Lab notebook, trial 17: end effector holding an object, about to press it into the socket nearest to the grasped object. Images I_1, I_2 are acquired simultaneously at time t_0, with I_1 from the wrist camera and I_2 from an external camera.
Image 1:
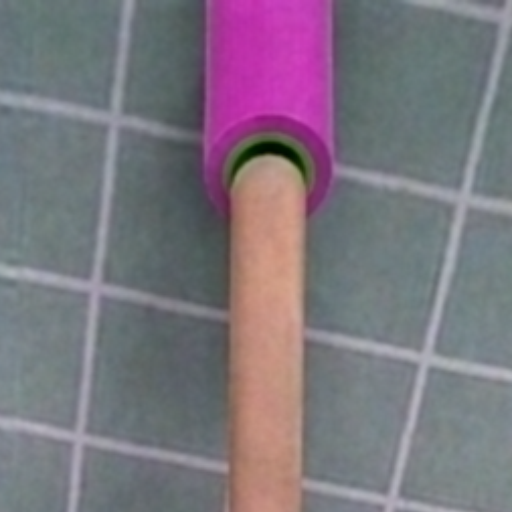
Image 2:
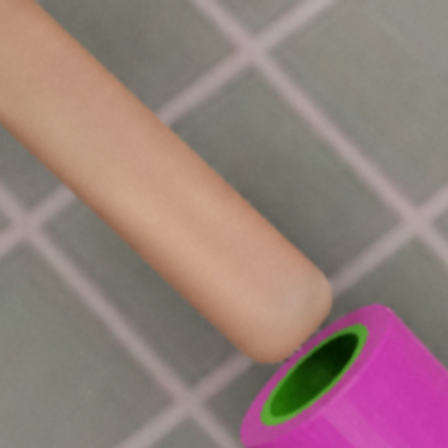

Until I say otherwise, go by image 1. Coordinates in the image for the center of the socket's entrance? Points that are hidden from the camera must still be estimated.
(268, 177)
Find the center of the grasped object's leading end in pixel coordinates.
(268, 174)
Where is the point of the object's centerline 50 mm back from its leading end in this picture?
(266, 419)
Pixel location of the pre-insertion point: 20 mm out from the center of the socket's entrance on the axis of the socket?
(268, 259)
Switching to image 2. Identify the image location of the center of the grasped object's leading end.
(305, 334)
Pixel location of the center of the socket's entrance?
(313, 374)
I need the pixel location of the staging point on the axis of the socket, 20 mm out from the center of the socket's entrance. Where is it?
(217, 273)
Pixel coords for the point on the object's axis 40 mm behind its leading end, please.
(90, 132)
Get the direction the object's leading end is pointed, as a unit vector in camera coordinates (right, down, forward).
[0.73, 0.68, 0.11]
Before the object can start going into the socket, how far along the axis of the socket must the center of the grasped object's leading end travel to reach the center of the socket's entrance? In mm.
7 mm
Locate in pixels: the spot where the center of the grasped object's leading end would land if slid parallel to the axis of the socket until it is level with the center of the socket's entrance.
(339, 371)
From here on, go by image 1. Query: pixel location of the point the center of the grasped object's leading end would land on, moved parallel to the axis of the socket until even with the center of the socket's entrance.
(268, 144)
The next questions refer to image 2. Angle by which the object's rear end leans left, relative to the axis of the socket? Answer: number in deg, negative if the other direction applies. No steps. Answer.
+3
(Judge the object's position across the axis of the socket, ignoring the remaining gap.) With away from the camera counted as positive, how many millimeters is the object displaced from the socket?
-7 mm
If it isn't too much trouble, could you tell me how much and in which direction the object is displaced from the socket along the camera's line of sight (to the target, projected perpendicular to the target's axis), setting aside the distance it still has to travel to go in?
7 mm toward the camera
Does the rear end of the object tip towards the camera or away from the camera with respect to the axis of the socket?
away
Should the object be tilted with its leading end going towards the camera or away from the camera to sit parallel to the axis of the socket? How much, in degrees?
away, 9 degrees
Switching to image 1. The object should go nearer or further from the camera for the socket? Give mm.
Further, 7 mm.
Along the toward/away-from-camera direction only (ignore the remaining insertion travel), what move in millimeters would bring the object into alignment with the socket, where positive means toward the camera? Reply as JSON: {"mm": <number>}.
{"mm": -7}
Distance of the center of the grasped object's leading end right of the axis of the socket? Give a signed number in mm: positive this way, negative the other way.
0
